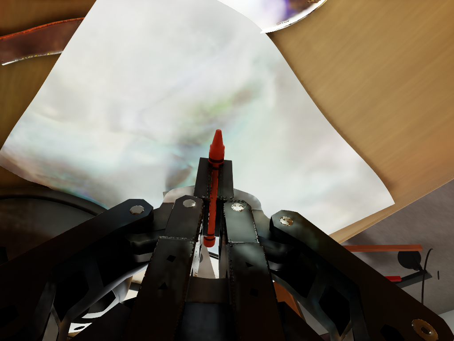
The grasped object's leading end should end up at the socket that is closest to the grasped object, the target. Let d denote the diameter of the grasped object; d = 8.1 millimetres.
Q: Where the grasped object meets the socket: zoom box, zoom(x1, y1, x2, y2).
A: zoom(150, 200, 250, 300)
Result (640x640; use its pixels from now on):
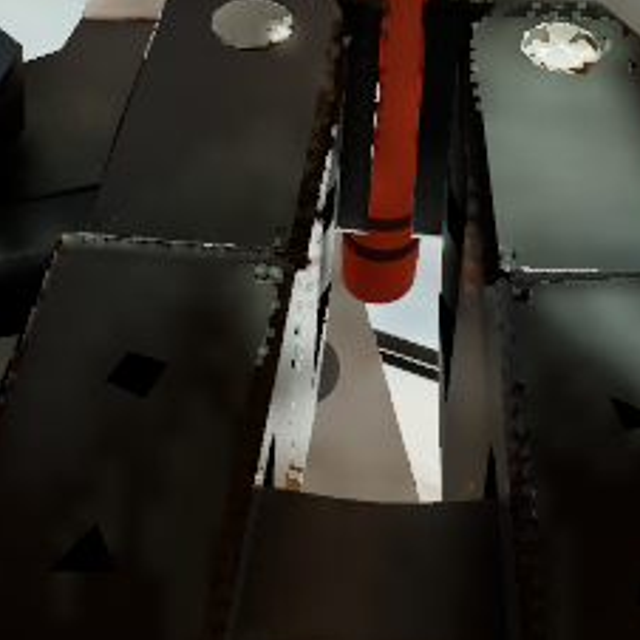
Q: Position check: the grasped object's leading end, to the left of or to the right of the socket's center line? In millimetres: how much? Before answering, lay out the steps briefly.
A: Leading end at (377,277), socket at (296,369)
Gap along the axis ≈ 18.0 mm
Pushed straight in, it lands at (369,373)
Its miss has a component of 73.1 px to the right
Scale that way ≈ 9.05 px/mm
Offset = 73.1 / 9.05 = 8.1 mm
Final answer: Right, 8.1 mm
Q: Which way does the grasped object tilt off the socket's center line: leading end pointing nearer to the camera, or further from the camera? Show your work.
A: If it were straight, the grasped object would be seen about 35° from end-on
It's seen about 41° from end-on
Its rear end leans 41 - 35 = 6° further from the camera, so its leading end points nearer to the camera
Final answer: Nearer
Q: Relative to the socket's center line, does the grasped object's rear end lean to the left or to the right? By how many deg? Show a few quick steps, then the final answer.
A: Leading end at (377,277)
30 mm back along its center line: (396,62)
If it were straight, that would be at (394,85)
The difference has a component of 1.1 px to the right
At about 10.72 px/mm, that's 1.1 / 10.72 = 0.1 mm
Its rear end leans asin(0.1 / 30) = 0° that way
Final answer: 0°
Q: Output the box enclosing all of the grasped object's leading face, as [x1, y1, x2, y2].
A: [340, 248, 415, 307]
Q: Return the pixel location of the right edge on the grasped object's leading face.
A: (415,278)
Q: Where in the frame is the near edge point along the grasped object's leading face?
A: (376,307)
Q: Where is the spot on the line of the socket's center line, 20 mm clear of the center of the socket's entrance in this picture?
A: (300,260)
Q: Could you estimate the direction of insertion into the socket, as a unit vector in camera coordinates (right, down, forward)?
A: [-0.10, 0.77, 0.63]
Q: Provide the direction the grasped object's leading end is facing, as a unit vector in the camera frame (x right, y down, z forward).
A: [-0.10, 0.83, 0.55]
